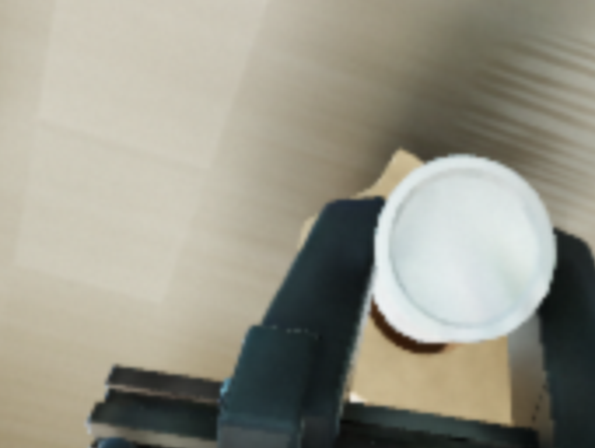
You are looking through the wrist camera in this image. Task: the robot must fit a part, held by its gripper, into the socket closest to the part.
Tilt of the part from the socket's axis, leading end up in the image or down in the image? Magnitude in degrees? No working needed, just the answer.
3.5° up
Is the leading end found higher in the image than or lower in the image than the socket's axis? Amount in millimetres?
1.8 mm higher
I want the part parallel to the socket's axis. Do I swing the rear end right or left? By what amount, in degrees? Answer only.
4.8° right
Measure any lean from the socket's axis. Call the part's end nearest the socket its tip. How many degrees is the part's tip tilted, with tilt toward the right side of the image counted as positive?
4.8°
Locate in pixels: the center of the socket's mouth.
(428,283)
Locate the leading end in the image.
(436,272)
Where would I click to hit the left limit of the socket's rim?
(362,282)
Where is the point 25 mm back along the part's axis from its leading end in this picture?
(448,261)
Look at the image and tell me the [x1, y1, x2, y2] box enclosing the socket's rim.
[362, 217, 492, 354]
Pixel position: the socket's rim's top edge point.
(428,217)
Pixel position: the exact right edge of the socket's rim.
(492,285)
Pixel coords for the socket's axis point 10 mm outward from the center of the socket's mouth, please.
(435,277)
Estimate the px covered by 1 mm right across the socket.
4.3
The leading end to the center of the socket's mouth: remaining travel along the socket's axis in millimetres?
Can't tell exactly when looking along the axis: about 0 to 18 mm. A side view would help.
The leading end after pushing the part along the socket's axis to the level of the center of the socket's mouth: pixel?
(432,275)
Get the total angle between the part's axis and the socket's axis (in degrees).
5.9
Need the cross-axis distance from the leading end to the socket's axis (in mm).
2.0
